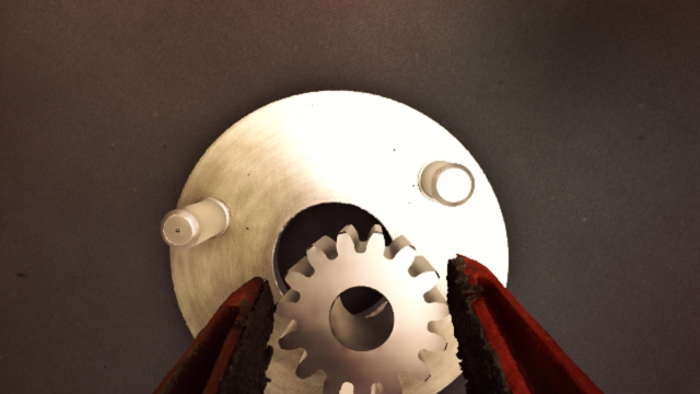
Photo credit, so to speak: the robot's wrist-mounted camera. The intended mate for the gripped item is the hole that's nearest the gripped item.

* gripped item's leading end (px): [364, 292]
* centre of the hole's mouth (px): [334, 264]
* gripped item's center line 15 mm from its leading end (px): [362, 306]
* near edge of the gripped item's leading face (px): [378, 224]
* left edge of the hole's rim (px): [273, 251]
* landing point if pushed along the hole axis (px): [366, 259]
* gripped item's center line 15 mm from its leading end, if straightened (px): [362, 313]
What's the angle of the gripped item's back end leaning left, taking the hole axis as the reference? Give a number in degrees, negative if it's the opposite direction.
1
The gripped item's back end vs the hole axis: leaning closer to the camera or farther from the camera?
closer
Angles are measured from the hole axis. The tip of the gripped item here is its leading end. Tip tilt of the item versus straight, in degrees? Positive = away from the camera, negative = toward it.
+7°
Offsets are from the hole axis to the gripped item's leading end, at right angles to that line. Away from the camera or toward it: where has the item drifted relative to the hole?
Toward it
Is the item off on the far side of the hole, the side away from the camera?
No
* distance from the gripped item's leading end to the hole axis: 13.0 mm
